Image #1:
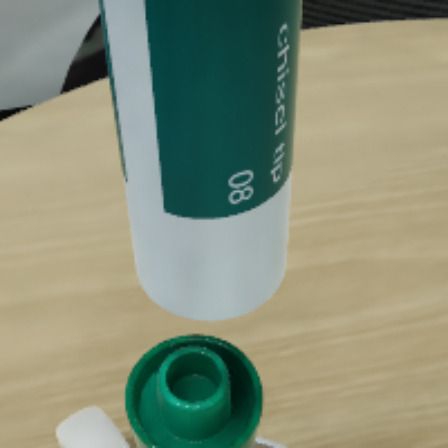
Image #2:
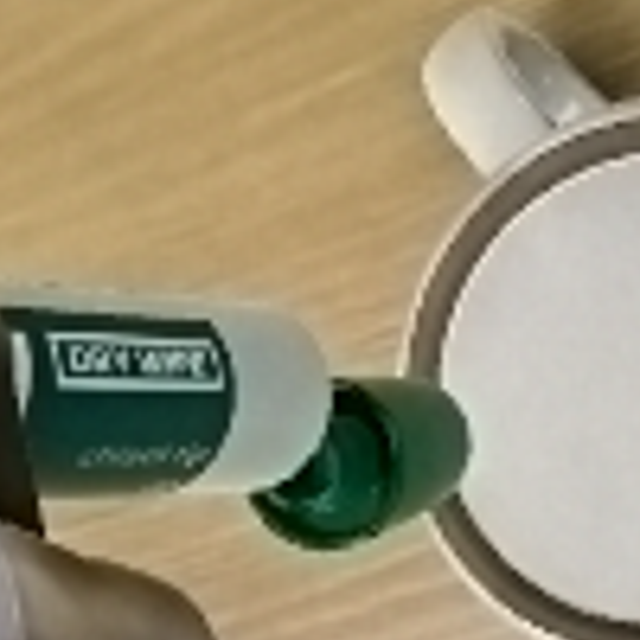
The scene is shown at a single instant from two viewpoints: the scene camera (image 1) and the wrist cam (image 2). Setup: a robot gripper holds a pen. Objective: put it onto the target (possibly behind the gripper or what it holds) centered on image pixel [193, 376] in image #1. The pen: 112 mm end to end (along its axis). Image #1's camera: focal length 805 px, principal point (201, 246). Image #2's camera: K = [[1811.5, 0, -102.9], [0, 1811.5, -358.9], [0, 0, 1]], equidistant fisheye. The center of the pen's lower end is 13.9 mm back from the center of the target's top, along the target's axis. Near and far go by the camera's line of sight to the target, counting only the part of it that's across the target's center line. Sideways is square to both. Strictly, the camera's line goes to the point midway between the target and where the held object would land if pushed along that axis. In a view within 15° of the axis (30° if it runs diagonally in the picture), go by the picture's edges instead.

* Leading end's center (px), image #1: (211, 261)
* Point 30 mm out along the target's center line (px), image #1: (187, 238)
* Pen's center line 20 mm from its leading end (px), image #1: (206, 140)
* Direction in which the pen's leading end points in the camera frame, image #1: [0.03, 0.64, 0.77]
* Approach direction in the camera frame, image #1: [0.01, 0.59, 0.81]
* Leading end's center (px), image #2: (248, 396)
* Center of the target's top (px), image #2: (298, 469)
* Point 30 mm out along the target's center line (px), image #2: (142, 501)
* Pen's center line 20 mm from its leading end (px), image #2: (131, 394)
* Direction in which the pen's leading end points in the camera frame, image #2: [0.65, 0.34, 0.68]
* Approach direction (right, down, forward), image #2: [0.63, 0.28, 0.72]
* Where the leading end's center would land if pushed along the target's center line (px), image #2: (313, 387)
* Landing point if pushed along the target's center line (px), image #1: (211, 320)
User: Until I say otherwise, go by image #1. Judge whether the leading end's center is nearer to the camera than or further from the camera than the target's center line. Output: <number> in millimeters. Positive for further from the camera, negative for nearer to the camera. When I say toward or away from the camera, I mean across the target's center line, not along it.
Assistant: 8.3
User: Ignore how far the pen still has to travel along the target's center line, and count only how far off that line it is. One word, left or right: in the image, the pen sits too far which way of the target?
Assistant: right
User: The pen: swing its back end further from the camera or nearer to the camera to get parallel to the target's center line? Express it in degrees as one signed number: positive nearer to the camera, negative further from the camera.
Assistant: 4
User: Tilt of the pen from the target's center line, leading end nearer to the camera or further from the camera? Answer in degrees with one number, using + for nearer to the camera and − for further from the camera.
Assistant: 4
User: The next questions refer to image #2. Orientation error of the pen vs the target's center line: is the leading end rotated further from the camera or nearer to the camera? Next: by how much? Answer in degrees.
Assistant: 1° nearer
